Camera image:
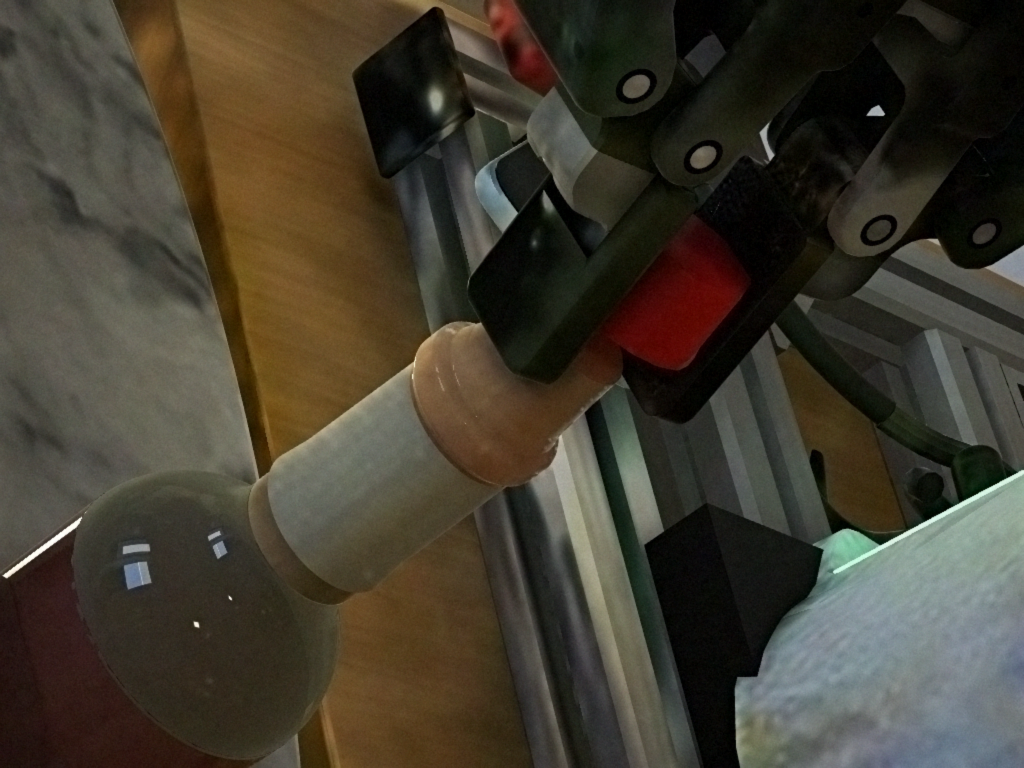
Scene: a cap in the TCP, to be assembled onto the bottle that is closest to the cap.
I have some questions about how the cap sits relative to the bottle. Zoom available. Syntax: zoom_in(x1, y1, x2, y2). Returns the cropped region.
zoom_in(510, 180, 770, 440)
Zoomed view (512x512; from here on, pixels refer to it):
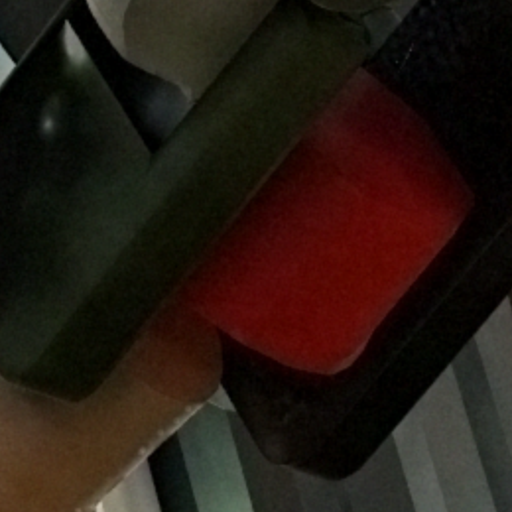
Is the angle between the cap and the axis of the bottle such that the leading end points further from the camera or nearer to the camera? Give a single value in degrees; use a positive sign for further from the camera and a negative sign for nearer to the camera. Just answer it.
-6.7
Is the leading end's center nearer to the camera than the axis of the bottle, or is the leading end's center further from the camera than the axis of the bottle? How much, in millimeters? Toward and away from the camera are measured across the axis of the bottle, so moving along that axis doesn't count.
2 mm further
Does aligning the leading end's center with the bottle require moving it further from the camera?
no
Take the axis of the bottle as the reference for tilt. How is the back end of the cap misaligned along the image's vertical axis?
Tilted up
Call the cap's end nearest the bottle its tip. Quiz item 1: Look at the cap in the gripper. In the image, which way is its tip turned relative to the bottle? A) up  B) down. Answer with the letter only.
B
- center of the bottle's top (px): (143, 301)
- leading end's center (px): (225, 263)
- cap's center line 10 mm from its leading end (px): (305, 165)
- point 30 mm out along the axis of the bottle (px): (439, 85)
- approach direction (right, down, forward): [-0.70, 0.51, 0.49]
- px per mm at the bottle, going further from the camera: 6.3
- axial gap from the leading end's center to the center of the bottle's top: 6 mm
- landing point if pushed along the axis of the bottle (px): (165, 307)
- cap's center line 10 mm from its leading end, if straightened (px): (323, 192)
